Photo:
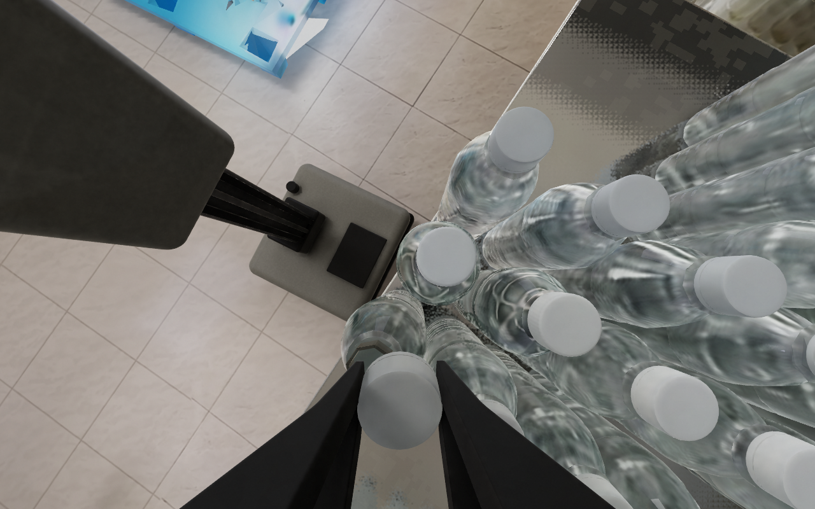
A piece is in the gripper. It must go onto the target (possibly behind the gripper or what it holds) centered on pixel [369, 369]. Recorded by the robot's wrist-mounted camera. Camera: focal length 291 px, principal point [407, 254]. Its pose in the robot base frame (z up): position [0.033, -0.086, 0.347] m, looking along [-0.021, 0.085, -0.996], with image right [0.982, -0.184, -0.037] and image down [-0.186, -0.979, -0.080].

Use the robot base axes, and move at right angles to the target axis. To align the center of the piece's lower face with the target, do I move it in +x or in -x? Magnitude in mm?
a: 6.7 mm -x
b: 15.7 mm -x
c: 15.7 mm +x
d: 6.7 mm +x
b
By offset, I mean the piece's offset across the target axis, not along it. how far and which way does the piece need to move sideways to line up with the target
14.1 mm left
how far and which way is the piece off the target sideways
14.1 mm right
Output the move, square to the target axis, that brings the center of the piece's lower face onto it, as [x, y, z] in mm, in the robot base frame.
[-15.7, 1.0, 0.0]
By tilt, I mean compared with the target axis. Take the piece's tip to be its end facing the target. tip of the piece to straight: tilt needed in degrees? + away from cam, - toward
+9°
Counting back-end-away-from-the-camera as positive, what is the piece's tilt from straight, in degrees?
9 degrees
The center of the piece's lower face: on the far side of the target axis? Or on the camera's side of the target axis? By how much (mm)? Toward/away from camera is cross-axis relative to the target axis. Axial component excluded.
camera's side, 7.0 mm
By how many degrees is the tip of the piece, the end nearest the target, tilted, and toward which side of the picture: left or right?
7° to the left
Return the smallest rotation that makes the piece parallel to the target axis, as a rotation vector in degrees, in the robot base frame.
[-11, -2, 0]
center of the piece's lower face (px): [399, 387]
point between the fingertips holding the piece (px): [400, 373]
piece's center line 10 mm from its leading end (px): [399, 403]
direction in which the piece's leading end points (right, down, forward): [-0.03, -0.10, 0.99]
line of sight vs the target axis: 19 deg
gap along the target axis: 26.6 mm
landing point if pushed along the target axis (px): [403, 365]
